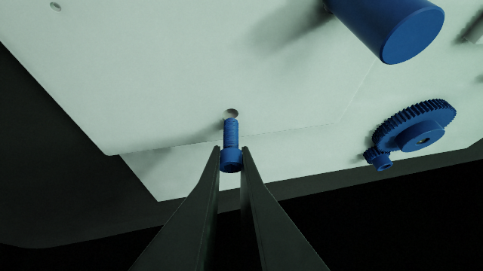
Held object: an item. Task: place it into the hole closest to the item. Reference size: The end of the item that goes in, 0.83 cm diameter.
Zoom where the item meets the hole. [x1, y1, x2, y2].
[190, 80, 290, 180]
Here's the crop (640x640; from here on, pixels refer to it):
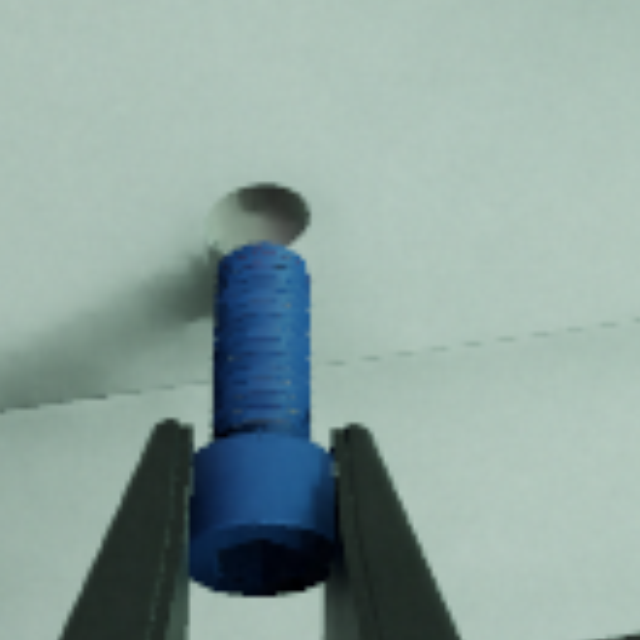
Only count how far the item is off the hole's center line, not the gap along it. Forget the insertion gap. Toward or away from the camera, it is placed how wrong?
Too far away from the camera
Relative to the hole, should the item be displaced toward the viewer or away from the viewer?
Toward the viewer
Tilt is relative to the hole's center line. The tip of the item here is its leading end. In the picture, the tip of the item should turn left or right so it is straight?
left
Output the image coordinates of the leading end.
(263, 272)
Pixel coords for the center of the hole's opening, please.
(257, 223)
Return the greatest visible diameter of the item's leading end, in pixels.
95 px
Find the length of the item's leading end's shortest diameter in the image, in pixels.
59 px
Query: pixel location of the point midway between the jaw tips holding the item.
(268, 482)
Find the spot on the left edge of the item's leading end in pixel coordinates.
(216, 276)
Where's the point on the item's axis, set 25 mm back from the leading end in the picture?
(263, 525)
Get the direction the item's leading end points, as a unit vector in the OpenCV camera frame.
[-0.03, -0.82, 0.57]
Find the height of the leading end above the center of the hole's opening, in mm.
2.7 mm
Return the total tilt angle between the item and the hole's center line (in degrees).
9°
